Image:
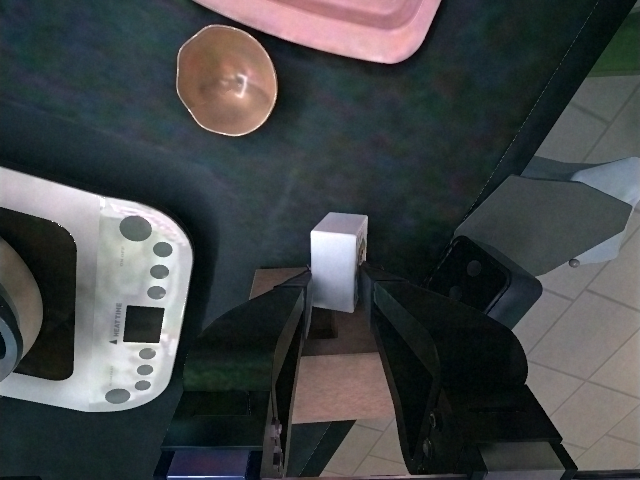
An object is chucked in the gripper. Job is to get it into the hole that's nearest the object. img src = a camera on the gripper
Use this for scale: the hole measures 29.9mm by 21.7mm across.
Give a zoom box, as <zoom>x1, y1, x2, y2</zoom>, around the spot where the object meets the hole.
<zoom>250, 170, 430, 350</zoom>
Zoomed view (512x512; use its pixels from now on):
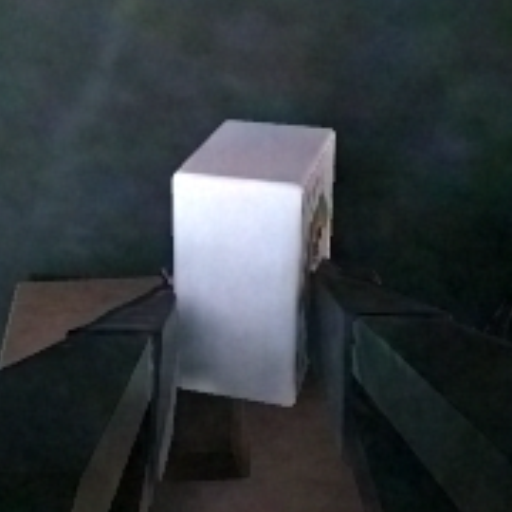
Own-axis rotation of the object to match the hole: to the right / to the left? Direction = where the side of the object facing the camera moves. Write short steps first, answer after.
Across its leading end, its midline runs from (200, 344) to (311, 362)
Matched to the hole, that would run from (198, 355) to (311, 351)
So it's rolled about 21° to the left
Answer: Right
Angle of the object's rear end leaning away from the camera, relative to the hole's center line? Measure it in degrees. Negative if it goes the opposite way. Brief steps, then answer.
Leading end at (255, 353)
30 mm back along its center line: (258, 188)
If it were straight, that would be at (257, 192)
The difference has a component of 4.1 px further from the camera
At about 2.6 px/mm, that's 4.1 / 2.6 = 1.6 mm
Its rear end leans asin(1.6 / 30) = 3° that way, so its leading end points nearer to the camera
Answer: 3
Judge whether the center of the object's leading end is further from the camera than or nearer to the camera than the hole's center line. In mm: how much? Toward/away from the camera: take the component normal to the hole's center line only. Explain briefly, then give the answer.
Leading end at (255, 353), hole at (183, 421)
Gap along the axis ≈ 12.1 mm
Pushed straight in, it lands at (254, 411)
Its miss has a component of 10.3 px further from the camera
Scale that way ≈ 3.62 px/mm
Offset = 10.3 / 3.62 = 2.8 mm
Answer: Further, 2.8 mm
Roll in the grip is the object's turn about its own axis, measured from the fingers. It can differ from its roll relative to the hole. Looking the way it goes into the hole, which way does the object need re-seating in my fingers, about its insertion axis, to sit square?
Counterclockwise
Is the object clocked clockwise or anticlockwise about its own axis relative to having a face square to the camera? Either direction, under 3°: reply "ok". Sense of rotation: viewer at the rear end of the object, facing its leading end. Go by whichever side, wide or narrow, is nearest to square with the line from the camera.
Clockwise
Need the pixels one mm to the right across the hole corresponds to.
5.8
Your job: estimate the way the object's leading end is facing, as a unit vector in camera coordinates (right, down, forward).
[0.00, 0.93, 0.37]
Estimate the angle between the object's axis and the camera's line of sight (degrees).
59°
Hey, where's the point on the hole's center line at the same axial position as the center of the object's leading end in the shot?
(182, 363)
